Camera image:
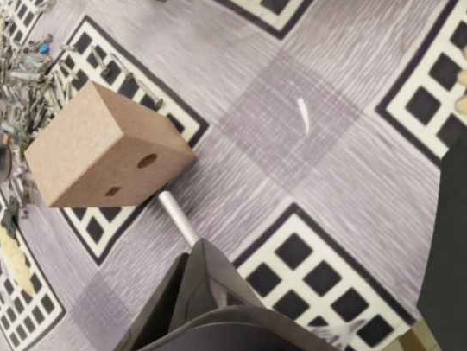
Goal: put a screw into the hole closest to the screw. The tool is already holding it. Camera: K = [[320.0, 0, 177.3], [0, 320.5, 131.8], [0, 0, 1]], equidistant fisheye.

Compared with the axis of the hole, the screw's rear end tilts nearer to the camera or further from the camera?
nearer
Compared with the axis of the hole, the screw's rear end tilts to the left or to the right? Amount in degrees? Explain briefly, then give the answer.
Leading end at x=162, y=194
20 mm back along its center line: x=190, y=235
If it were straight, that would be at x=191, y=236
The difference has a component of 0.0 px to the left
At about 2.68 px/mm, that's 0.0 / 2.68 = 0.0 mm
Its rear end leans asin(0.0 / 20) = 0° that way
Answer: 0 degrees
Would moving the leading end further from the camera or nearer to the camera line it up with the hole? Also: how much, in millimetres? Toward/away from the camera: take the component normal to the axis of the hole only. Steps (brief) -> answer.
Leading end at x=162, y=194, hole at x=147, y=161
Gap along the axis ≈ 15.1 mm
Pushed straight in, it lands at x=143, y=163
Its miss has a component of 0.1 px further from the camera
Scale that way ≈ 0.92 px/mm
Offset = 0.1 / 0.92 = 0.1 mm
Answer: nearer, 0.1 mm
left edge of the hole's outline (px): x=137, y=167
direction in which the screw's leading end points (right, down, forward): [-0.53, -0.70, 0.49]
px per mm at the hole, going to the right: 2.5
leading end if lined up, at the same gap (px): x=167, y=191
